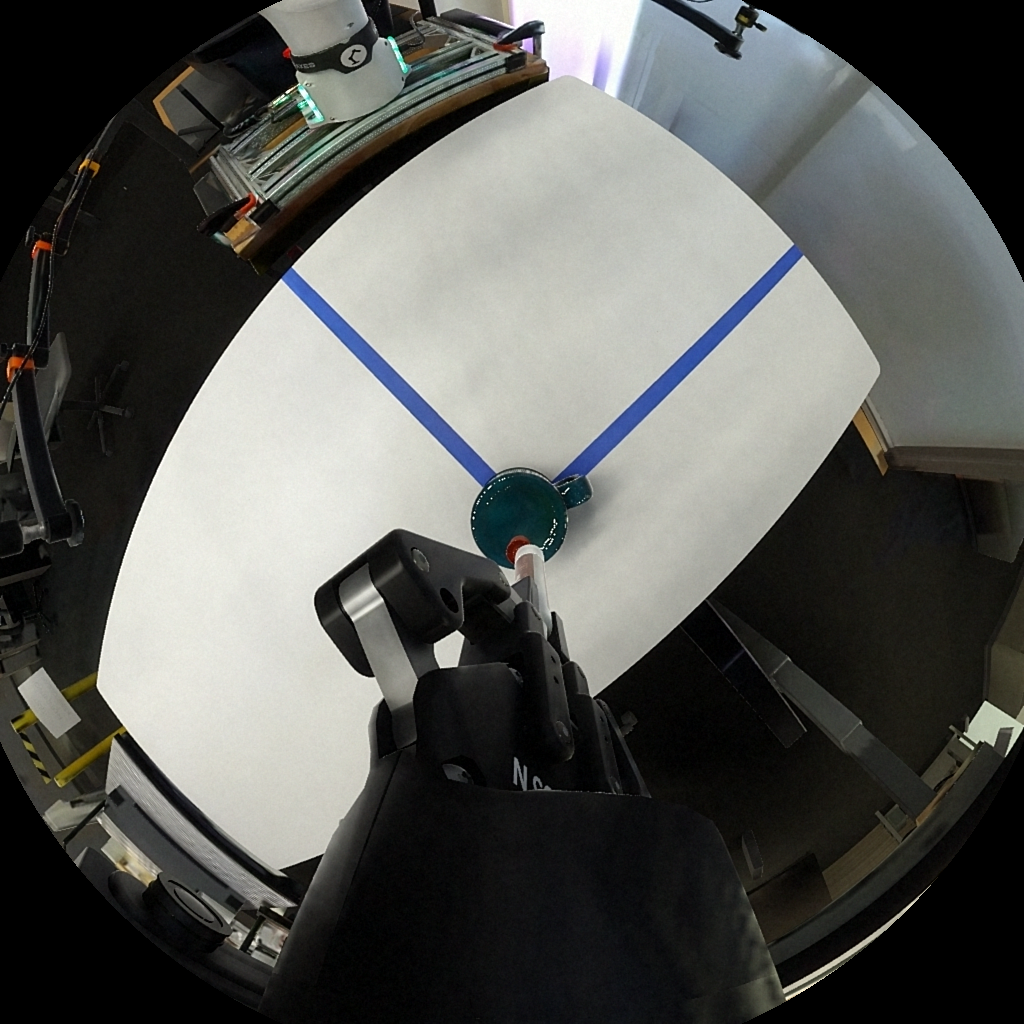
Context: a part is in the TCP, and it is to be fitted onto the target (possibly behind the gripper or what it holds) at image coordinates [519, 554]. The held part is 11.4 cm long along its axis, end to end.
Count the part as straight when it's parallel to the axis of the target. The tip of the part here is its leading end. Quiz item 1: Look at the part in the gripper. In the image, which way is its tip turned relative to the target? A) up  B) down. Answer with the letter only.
A
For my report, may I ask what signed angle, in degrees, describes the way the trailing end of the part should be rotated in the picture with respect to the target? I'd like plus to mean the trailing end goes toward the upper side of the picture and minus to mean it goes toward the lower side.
+4°
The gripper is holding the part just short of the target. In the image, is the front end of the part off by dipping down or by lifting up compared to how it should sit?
up
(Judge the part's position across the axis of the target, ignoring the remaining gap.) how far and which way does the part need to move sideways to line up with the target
6.3 mm left
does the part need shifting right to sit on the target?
no
